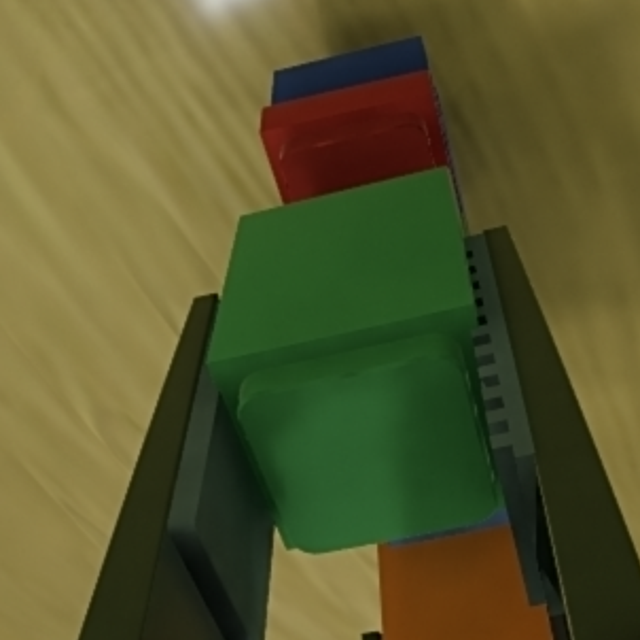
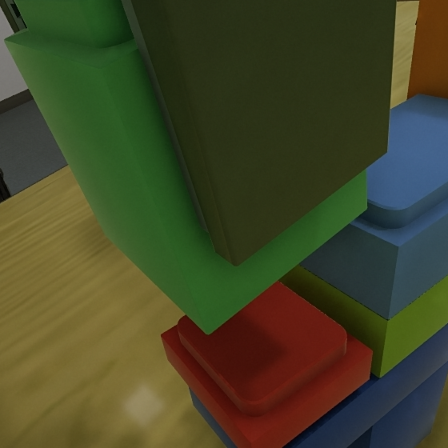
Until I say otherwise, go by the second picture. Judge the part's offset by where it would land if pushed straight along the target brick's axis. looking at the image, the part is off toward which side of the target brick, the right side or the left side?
the left side

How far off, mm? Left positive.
4.2 mm

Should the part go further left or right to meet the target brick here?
right

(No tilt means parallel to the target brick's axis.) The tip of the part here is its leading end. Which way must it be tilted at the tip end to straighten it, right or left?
left

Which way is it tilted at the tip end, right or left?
right

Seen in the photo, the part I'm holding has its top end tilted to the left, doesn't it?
Yes

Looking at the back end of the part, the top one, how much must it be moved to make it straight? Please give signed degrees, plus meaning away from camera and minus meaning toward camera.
+4°

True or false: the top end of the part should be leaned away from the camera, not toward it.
True

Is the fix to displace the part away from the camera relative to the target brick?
Yes

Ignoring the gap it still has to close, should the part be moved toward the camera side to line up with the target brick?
No

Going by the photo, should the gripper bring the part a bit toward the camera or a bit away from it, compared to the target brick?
A bit away from the camera, 2.4 mm.
